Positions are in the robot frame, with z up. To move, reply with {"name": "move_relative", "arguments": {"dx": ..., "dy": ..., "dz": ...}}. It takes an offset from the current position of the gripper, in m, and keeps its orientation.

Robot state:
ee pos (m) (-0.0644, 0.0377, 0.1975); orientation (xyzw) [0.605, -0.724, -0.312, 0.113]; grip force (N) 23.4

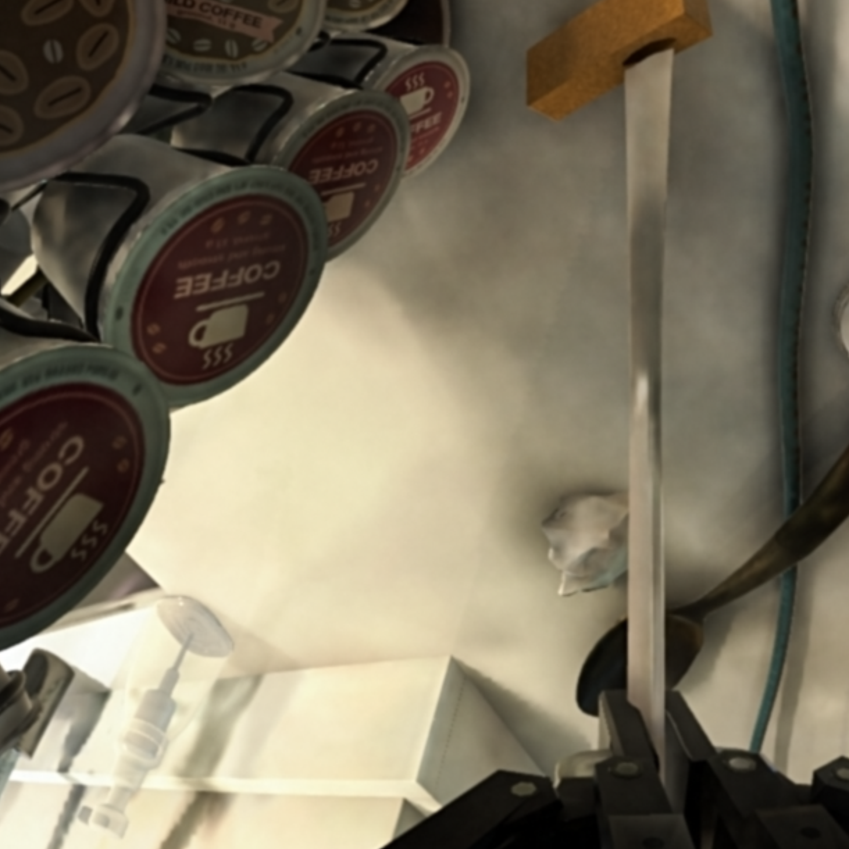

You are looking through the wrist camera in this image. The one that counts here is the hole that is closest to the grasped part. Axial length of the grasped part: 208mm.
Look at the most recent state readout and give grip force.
23.4 N
